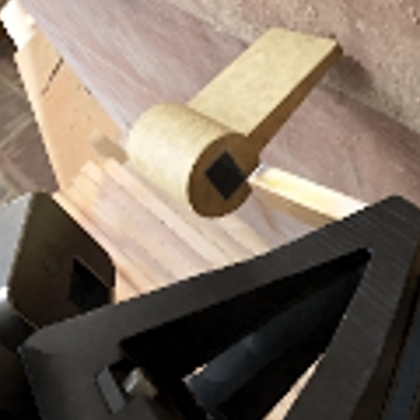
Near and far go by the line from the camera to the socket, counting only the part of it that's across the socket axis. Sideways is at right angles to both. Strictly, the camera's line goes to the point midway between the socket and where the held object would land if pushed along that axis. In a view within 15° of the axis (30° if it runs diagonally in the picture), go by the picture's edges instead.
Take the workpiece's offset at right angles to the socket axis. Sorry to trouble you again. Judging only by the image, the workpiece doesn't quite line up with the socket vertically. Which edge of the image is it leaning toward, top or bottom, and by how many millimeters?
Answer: Top, 3.3 mm
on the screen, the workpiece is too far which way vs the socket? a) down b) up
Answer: b
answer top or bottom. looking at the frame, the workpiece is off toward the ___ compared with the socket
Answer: top
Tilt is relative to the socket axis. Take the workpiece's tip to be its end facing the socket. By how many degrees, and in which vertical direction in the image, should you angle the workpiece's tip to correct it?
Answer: 5° up
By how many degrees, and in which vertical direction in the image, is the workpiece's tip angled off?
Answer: 5° down
